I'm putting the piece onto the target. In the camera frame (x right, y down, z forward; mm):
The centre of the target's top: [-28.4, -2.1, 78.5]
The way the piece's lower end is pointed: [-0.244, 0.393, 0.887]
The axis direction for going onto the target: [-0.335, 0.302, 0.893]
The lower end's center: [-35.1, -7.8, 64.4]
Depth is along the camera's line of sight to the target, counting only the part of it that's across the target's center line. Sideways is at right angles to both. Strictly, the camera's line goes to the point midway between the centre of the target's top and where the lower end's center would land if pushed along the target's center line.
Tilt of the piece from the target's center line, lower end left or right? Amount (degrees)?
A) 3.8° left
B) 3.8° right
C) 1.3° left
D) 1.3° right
B
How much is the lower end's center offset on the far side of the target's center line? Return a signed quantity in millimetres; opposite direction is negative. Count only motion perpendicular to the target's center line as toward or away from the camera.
3.9
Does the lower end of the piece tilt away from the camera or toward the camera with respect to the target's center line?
Toward
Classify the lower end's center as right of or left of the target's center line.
Left
